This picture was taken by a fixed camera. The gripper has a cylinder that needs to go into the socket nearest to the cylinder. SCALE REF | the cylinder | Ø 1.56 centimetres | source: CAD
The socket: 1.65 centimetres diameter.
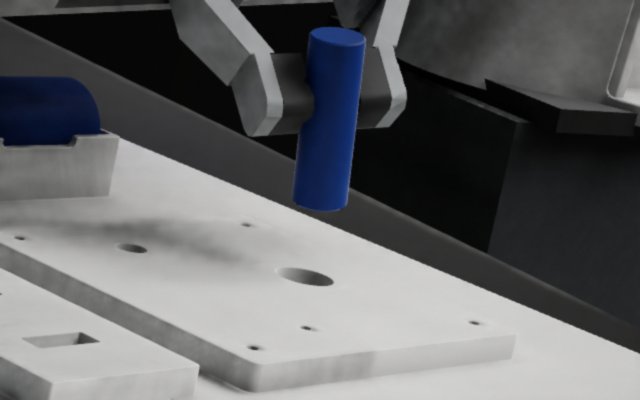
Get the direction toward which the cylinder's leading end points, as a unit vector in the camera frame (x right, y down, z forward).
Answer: [-0.10, 0.93, 0.36]
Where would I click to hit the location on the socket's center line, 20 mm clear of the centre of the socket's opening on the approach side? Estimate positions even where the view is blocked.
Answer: (318, 208)
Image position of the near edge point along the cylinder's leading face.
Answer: (317, 211)
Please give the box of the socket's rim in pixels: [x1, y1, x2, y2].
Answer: [275, 266, 333, 285]
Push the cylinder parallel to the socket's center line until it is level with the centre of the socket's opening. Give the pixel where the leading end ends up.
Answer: (303, 275)
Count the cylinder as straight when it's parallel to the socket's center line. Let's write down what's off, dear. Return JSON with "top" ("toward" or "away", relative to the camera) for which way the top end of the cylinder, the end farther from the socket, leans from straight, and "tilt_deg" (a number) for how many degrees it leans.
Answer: {"top": "toward", "tilt_deg": 9}
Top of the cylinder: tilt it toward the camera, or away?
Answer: Away
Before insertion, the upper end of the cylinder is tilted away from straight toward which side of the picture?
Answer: Left
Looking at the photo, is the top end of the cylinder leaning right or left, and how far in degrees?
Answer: Left, 5°
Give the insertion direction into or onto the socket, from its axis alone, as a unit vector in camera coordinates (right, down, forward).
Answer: [-0.20, 0.95, 0.22]
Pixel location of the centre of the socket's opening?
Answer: (304, 276)
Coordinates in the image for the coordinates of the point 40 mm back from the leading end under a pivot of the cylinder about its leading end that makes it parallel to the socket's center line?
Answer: (348, 63)
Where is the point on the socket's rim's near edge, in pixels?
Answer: (302, 283)
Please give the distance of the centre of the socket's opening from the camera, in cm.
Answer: 70.6 cm
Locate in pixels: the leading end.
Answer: (319, 201)
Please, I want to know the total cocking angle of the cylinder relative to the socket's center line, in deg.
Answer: 10 deg
